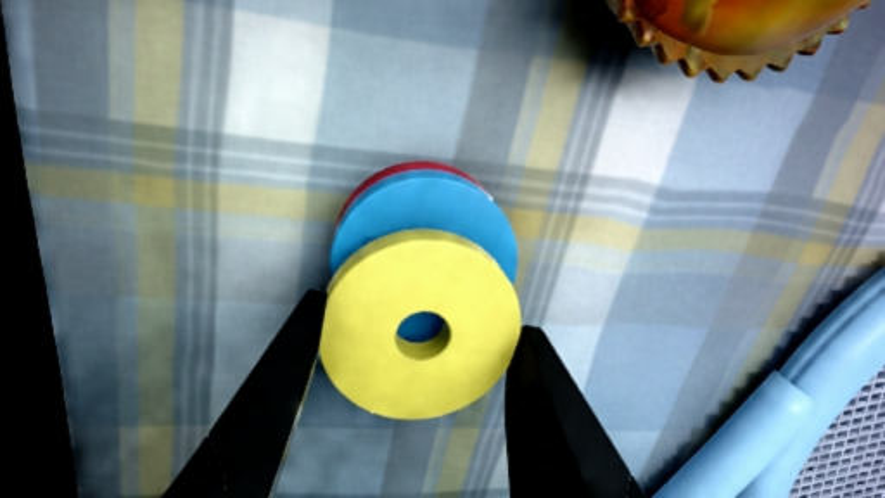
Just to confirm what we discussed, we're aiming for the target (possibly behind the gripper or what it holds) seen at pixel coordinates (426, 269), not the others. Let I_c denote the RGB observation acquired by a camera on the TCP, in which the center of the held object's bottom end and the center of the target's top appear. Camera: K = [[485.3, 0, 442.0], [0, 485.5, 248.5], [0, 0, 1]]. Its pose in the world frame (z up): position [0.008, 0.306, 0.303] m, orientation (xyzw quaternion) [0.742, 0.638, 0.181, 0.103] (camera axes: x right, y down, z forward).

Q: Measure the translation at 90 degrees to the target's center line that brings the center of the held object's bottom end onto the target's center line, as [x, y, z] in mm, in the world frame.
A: [-9.5, 3.6, 0.0]
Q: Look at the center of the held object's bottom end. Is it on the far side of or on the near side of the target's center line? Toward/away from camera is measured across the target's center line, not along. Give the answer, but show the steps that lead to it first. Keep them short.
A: Leading end at (418, 319), target at (426, 269)
Gap along the axis ≈ 5.4 mm
Pushed straight on, it lands at (416, 307)
Its miss has a component of 35.1 px to the far side
Scale that way ≈ 3.76 px/mm
Offset = 35.1 / 3.76 = 9.3 mm
Answer: Far side
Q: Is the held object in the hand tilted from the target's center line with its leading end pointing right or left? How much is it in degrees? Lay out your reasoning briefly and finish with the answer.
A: Leading end at (418, 319)
10 mm back along its center line: (424, 342)
If it were straight, that would be at (423, 343)
The difference has a component of 1.7 px right
At about 4.77 px/mm, that's 1.7 / 4.77 = 0.4 mm
Its back end leans asin(0.4 / 10) = 2° that way, so its leading end points left
Answer: Left, 2°
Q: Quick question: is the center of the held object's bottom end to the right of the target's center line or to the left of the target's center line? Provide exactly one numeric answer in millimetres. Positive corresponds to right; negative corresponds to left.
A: -4.1
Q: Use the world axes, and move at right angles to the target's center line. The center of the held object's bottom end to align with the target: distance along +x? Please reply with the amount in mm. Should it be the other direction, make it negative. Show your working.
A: Move right ≈ 4.1 mm, along [-0.05, 1.00, 0.00]
Move to the far side ≈ -9.3 mm, along [1.00, 0.05, 0.00]
x: 4.1 × -0.05 + -9.3 × 1.0 = -9.5 mm
Answer: -9.5
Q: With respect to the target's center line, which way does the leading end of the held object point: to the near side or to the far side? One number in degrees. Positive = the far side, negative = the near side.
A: 2
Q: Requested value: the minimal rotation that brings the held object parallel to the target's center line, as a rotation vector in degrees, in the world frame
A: [2, 2, 0]
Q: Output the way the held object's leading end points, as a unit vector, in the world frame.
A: [0.03, -0.03, -1.00]
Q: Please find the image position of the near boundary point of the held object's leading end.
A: (399, 230)
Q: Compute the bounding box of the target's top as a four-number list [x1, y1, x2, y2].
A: [329, 176, 518, 349]
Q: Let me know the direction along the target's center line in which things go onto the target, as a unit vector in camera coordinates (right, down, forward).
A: [-0.14, -0.38, 0.91]
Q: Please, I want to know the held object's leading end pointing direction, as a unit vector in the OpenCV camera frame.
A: [-0.17, -0.35, 0.92]
